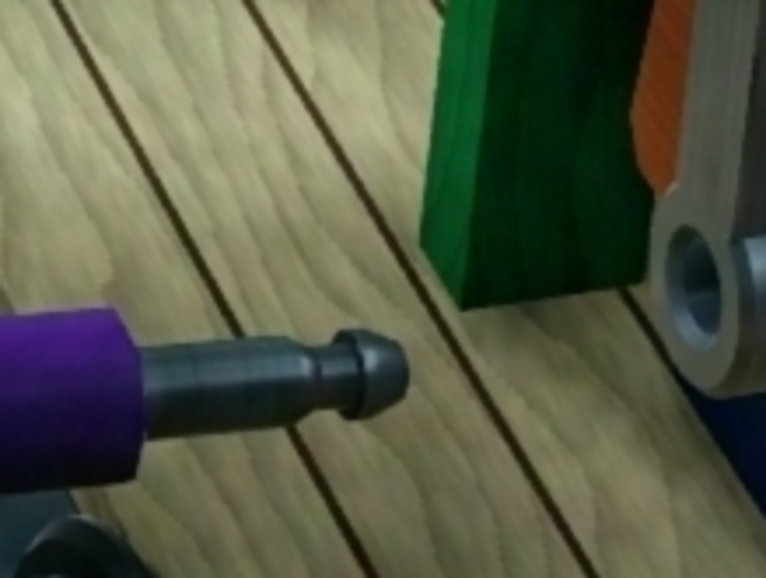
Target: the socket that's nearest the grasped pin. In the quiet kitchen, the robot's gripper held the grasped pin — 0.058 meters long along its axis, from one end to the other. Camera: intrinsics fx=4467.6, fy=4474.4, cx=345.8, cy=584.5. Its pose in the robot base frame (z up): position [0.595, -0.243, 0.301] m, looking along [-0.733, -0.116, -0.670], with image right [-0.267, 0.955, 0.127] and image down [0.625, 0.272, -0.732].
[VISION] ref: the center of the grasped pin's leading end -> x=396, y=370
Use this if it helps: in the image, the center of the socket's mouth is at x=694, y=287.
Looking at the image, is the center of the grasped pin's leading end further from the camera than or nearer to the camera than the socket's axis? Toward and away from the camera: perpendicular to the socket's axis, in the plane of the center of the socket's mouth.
Further

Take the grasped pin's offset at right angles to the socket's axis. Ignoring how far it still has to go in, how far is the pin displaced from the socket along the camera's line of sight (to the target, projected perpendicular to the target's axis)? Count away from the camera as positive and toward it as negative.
+2.2 mm

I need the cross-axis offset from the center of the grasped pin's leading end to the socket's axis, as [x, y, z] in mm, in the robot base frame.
[0.2, 0.1, 3.1]

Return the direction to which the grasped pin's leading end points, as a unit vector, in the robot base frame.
[-0.60, 0.80, -0.08]

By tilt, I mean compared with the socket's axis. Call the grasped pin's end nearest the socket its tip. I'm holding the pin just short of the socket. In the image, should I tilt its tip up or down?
Up

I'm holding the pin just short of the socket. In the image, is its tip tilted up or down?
Down

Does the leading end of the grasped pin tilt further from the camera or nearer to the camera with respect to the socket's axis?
Further
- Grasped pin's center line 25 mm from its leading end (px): x=36, y=404
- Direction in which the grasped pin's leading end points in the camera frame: [0.91, -0.10, 0.40]

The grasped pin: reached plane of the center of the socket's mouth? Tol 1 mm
No
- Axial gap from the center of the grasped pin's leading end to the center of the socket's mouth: 20.9 mm
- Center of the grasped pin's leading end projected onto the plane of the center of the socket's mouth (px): x=685, y=322
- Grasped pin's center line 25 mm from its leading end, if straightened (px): x=31, y=432
